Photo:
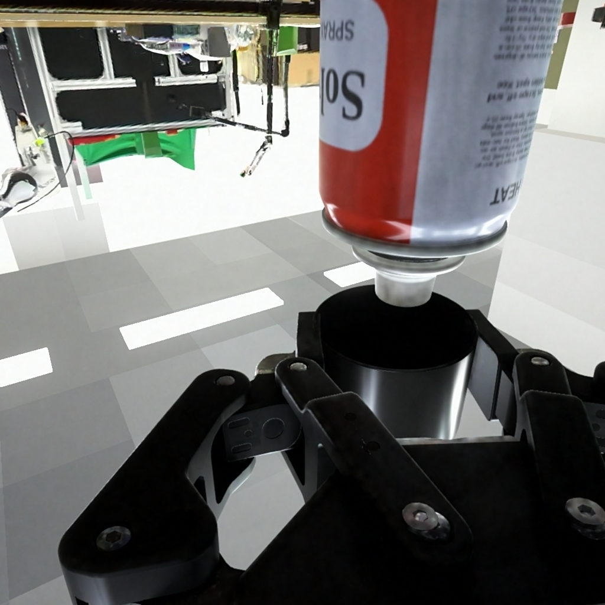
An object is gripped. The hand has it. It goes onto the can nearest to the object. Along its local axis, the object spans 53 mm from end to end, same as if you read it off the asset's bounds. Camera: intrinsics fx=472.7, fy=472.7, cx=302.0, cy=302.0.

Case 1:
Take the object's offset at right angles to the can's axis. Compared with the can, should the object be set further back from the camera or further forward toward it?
Further forward
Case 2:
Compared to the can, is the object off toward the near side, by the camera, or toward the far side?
Toward the far side, 4 mm.
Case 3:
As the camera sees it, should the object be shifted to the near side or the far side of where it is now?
the near side
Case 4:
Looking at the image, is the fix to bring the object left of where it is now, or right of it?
The fix is to bring it right.
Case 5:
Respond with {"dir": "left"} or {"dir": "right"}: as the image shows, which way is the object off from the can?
{"dir": "left"}
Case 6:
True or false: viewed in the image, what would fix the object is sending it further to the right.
True
